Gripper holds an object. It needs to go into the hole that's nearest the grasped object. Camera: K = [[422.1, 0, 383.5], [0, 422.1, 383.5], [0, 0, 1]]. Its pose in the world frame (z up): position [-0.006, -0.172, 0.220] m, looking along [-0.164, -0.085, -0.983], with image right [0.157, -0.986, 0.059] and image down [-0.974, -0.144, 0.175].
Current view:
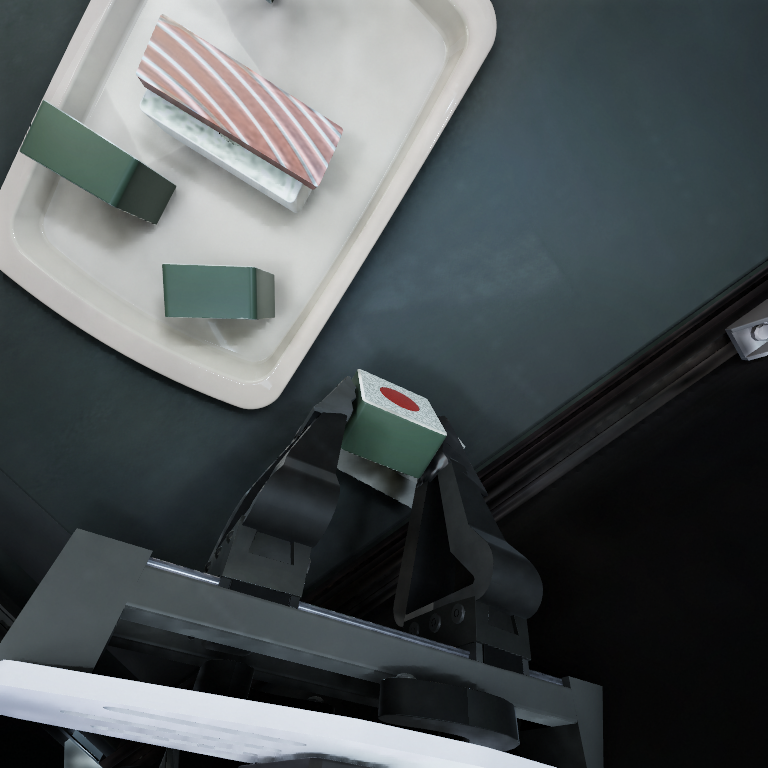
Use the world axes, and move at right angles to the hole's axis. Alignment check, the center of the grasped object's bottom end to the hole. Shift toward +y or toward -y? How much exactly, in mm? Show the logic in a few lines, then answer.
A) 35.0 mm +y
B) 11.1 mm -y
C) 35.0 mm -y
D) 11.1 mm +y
Move to the right ≈ 0.8 mm, along [0.41, -0.91, 0.00]
Move further from the camera ≈ 25.3 mm, along [-0.91, -0.41, 0.00]
y: 0.8 × -0.91 + 25.3 × -0.41 = -11.1 mm
So: B

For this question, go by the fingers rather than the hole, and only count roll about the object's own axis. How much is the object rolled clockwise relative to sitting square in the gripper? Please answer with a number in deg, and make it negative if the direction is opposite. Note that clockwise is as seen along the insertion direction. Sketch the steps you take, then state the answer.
Across its leading end, its midline runs from (347, 386) to (417, 416)
Square in the fingers, that would run from (348, 384) to (416, 417)
So it's rolled about 3° anticlockwise
So: -3

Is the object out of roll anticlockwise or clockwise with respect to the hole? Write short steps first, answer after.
Across its leading end, its midline runs from (347, 386) to (417, 416)
Matched to the hole, that would run from (348, 383) to (415, 418)
So it's rolled about 4° anticlockwise
So: Anticlockwise

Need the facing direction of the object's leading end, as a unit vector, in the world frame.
[0.20, 0.10, -0.97]

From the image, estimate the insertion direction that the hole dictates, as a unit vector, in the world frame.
[0.00, 0.00, -1.00]

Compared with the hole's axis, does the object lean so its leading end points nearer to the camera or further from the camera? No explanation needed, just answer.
Nearer

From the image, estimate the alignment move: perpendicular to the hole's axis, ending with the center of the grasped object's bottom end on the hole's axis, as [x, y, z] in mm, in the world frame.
[-22.8, -11.1, 0.0]

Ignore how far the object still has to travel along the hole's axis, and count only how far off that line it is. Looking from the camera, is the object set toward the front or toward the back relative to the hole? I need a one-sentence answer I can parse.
It is set toward the front.

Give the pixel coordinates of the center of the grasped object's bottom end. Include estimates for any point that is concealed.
(383, 401)

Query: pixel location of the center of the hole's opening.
(397, 447)

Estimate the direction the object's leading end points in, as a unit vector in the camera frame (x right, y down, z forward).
[-0.12, -0.38, 0.92]

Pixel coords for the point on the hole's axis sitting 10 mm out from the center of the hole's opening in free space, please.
(399, 454)

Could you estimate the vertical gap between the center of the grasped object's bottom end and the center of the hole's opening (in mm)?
5.7

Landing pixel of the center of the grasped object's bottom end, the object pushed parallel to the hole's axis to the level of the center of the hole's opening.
(382, 398)

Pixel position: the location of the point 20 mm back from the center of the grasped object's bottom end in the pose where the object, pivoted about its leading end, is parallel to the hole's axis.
(386, 412)
